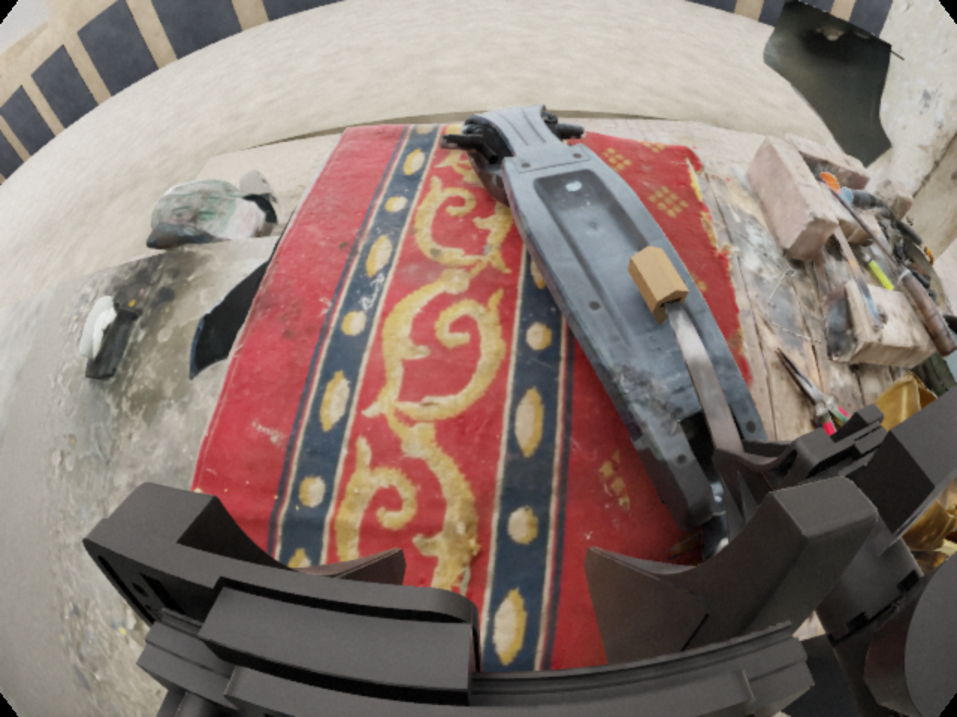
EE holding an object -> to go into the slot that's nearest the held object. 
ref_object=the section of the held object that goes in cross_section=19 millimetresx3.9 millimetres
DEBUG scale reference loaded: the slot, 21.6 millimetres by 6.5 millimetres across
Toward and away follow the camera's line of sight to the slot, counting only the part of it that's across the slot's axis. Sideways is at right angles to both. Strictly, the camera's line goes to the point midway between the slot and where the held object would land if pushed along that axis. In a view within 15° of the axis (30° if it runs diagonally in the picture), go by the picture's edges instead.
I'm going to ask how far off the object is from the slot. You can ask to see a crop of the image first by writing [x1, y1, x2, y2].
[620, 240, 770, 390]
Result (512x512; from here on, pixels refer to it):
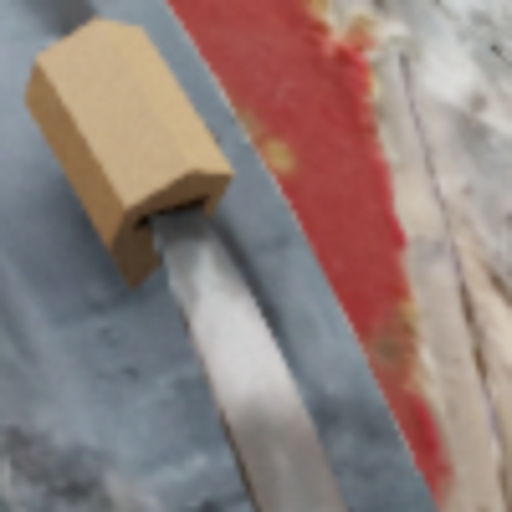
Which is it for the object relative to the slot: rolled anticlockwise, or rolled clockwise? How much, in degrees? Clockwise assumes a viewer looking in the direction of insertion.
Can't tell exactly from this view: somewhere between 21 deg clockwise and 11 deg anticlockwise. I'd look again from closer, or from another side.
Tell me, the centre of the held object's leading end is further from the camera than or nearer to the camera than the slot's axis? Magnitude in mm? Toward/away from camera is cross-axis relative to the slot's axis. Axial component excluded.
Can't tell exactly from this view: probably between 12.0 mm nearer and 2.0 mm further. A closer look or another angle would help.
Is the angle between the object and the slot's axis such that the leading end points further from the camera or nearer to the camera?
Further
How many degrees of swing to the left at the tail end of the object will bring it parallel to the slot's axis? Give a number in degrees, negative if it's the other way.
-5
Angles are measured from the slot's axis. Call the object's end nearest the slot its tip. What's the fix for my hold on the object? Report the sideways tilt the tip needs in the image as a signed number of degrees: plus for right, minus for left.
-5°
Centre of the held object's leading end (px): [174, 214]
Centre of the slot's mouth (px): [171, 212]
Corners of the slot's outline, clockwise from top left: [138, 217], [211, 193], [203, 208], [131, 231]
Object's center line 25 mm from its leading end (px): [214, 302]
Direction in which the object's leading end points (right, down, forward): [-0.16, -0.87, 0.46]
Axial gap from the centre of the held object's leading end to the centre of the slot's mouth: 0.9 mm
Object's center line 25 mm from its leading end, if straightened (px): [223, 300]
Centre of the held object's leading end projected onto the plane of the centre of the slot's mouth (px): [173, 211]
